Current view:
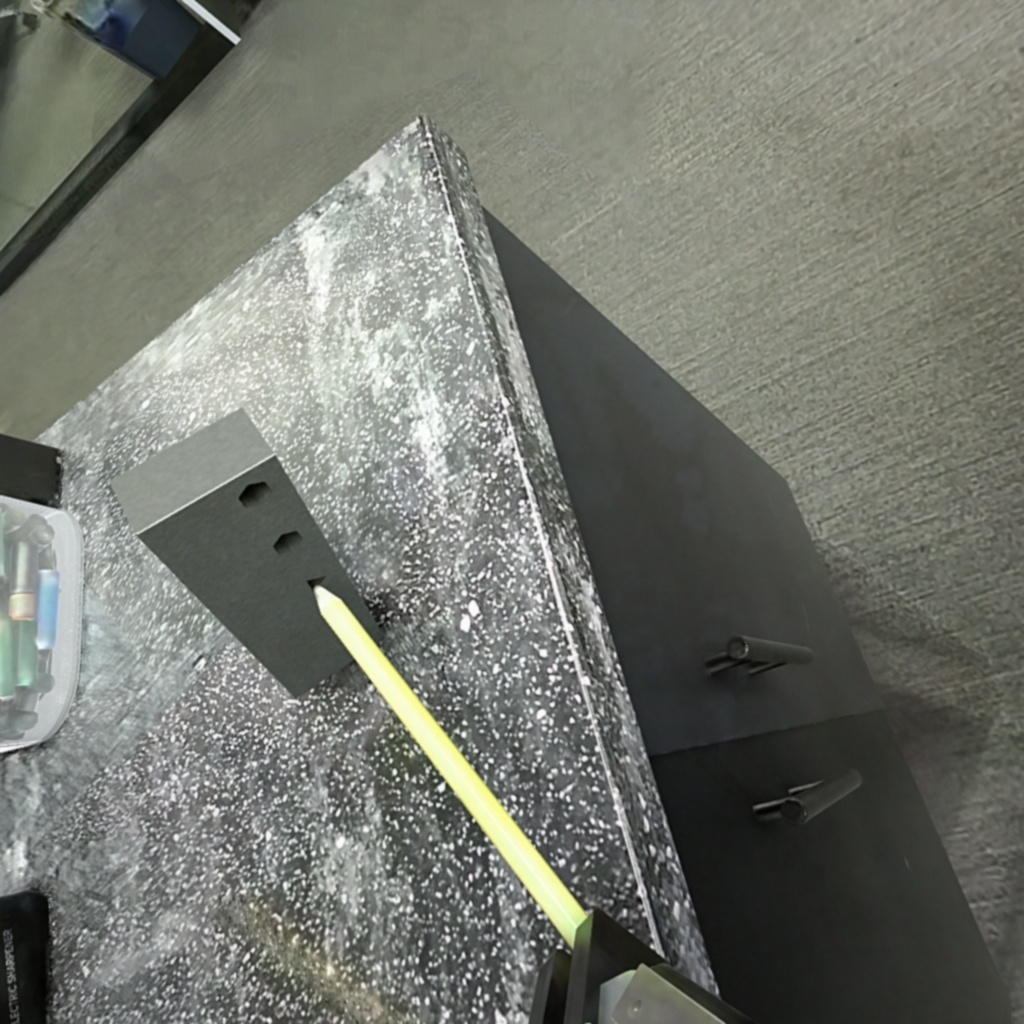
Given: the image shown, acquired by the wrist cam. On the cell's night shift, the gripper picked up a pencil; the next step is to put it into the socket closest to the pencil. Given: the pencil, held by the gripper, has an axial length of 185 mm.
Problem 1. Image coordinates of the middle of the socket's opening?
(287,542)

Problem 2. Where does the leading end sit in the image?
(316,587)

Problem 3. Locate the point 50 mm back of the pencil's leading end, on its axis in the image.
(400,697)

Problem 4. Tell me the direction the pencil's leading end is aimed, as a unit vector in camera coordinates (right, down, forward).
[-0.62, -0.59, 0.52]

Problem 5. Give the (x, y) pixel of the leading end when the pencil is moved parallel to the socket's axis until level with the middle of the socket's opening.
(289,546)

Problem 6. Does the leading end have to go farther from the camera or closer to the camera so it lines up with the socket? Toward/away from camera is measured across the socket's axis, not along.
Closer

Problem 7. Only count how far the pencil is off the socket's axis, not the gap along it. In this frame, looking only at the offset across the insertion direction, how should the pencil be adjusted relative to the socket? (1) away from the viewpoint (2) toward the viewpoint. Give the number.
2

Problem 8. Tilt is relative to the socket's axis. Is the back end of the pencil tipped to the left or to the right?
right

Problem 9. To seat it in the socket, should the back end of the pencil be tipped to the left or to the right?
left

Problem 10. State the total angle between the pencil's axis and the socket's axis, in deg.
3.5°
